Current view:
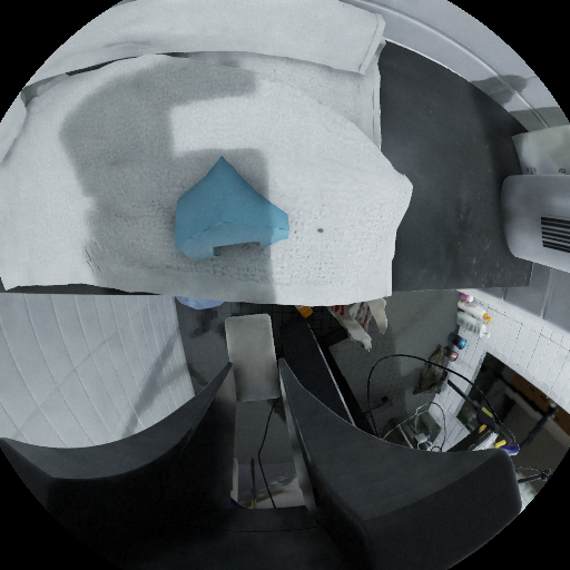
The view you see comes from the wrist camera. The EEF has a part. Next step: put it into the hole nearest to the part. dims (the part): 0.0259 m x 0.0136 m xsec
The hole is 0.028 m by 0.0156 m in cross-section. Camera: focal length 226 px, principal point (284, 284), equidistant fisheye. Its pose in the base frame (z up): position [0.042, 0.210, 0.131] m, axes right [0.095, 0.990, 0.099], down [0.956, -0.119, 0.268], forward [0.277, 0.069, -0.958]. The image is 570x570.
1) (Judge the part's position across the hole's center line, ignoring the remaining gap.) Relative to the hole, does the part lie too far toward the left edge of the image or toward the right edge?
It lies too far toward the right edge.
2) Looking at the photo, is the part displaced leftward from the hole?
No
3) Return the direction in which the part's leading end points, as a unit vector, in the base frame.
[-0.87, -0.01, -0.49]
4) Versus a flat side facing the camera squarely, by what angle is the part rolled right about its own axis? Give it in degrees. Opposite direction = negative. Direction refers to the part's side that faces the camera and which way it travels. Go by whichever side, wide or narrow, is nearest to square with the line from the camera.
-6
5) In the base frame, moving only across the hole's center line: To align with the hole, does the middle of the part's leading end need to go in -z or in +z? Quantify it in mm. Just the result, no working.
+z, 11.3 mm
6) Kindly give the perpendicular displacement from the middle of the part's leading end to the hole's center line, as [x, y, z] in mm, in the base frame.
[-5.6, -1.5, 11.3]
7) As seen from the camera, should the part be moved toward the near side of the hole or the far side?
near
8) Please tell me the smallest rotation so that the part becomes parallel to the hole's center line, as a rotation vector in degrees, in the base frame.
[0, 3, -1]
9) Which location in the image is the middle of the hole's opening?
(235, 249)
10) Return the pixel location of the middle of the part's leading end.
(247, 316)
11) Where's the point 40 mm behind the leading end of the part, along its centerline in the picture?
(257, 385)
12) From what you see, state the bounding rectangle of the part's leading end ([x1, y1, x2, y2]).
[224, 312, 268, 319]
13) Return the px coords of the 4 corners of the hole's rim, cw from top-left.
(207, 248), (259, 240), (261, 250), (214, 257)
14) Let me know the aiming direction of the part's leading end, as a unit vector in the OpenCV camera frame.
[-0.15, -0.96, 0.22]
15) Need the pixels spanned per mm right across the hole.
1.8
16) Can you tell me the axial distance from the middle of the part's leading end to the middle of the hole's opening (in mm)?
35.9 mm
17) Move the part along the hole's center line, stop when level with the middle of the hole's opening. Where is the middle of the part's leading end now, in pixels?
(241, 256)
